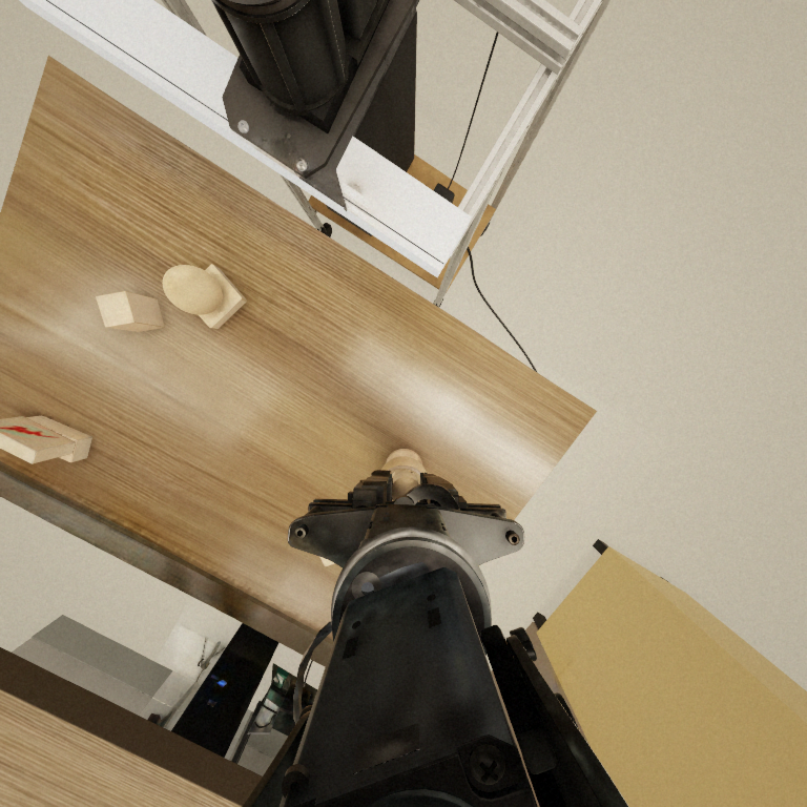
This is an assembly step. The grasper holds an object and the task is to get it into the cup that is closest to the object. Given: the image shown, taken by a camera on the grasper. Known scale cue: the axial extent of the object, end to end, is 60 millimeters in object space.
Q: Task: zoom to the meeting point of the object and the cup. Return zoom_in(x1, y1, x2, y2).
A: zoom_in(320, 400, 480, 560)
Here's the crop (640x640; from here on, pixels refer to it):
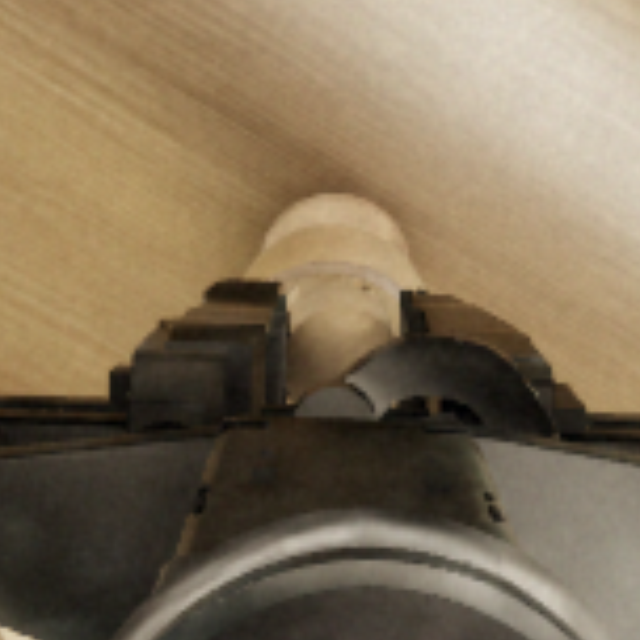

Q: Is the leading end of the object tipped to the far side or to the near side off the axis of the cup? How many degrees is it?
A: 23° to the far side

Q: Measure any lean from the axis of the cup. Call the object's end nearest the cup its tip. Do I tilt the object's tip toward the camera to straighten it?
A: Yes.

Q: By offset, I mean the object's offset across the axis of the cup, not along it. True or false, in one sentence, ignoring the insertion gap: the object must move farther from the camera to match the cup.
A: True, it must move farther from the camera.

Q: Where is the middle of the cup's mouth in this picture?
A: [330, 362]

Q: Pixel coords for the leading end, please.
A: [336, 341]

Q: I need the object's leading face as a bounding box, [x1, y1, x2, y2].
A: [278, 281, 393, 402]

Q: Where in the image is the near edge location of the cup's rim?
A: [335, 272]

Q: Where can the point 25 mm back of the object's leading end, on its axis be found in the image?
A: [338, 352]

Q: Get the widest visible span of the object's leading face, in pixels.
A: 122

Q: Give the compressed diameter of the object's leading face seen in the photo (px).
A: 115

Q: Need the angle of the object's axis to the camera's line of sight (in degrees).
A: 5

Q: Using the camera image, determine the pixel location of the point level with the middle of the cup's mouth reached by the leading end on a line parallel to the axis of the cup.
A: [336, 326]

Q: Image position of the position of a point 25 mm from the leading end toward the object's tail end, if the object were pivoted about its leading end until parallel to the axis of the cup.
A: [333, 404]

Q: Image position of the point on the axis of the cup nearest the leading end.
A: [329, 378]
